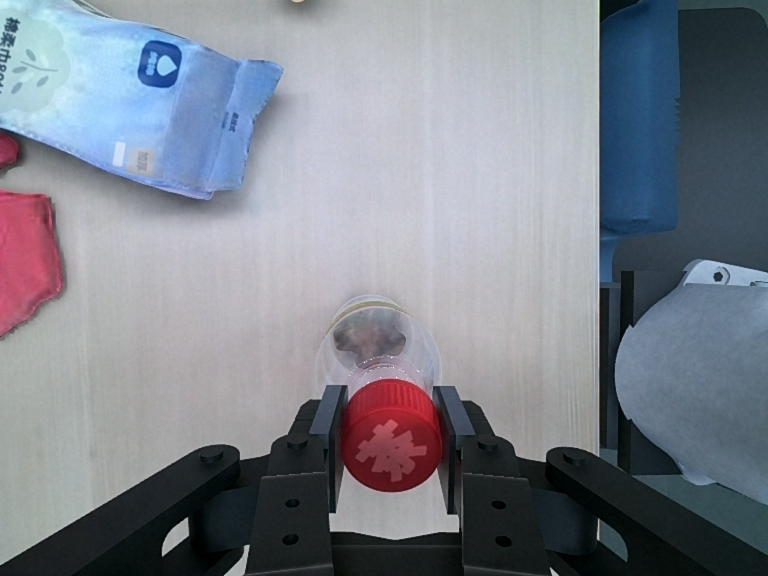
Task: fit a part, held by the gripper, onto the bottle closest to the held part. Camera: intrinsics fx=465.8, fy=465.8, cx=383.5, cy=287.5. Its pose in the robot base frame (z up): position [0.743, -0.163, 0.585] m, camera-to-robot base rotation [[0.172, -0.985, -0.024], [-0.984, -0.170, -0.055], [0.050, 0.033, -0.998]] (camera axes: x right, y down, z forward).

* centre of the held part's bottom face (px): (390, 420)
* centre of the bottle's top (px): (388, 412)
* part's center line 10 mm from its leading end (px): (390, 439)
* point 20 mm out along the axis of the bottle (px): (392, 432)
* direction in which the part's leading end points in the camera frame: [0.00, -0.27, 0.96]
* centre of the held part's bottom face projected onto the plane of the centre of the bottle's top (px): (388, 410)
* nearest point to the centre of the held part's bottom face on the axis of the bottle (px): (390, 423)
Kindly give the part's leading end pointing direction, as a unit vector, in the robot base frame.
[0.25, -0.01, -0.97]
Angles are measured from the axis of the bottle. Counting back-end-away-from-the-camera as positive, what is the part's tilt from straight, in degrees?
13.2 degrees
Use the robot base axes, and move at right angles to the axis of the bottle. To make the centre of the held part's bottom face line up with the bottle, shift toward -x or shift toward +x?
-x
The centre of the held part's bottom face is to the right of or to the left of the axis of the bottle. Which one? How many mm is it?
0.3 mm right
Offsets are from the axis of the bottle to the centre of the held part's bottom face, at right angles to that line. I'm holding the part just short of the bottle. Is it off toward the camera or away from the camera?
It's off toward the camera.
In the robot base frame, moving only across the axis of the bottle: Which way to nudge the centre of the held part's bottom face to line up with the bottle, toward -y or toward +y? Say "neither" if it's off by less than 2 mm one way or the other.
neither
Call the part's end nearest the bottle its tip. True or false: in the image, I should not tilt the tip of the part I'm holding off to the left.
False
